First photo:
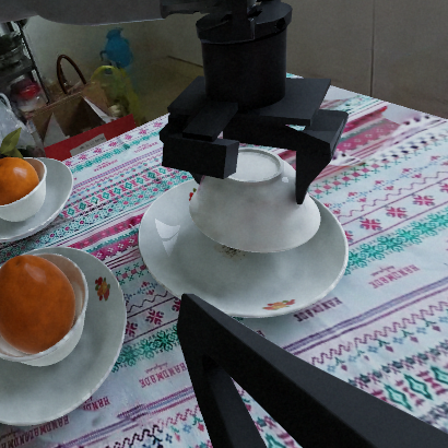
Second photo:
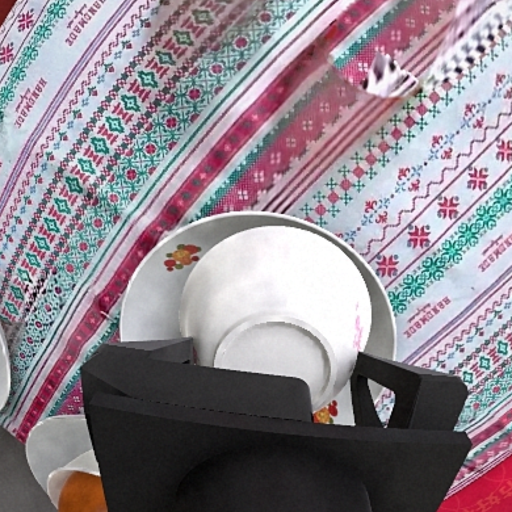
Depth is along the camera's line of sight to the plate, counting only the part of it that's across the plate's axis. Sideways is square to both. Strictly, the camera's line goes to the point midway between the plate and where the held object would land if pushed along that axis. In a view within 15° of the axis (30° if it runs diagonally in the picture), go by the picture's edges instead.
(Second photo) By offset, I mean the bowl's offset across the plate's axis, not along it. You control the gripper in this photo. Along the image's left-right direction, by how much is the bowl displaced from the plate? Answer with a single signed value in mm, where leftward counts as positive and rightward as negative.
-9 mm
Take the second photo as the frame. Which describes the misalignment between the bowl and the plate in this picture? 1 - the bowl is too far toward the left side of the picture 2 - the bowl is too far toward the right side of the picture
2
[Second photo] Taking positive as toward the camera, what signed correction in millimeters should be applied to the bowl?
-29 mm
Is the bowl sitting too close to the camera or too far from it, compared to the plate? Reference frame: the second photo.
Too close
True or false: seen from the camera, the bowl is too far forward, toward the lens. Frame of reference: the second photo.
True
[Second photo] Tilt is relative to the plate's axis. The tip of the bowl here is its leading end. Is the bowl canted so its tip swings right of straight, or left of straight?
Left
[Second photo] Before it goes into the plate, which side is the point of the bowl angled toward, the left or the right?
It's angled toward the left.
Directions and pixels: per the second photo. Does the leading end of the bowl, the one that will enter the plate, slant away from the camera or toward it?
away
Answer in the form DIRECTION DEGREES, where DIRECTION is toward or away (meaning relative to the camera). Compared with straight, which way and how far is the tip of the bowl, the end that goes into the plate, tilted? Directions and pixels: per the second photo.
away 4
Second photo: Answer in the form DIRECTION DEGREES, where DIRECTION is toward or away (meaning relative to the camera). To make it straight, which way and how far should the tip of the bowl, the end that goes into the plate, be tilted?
toward 4
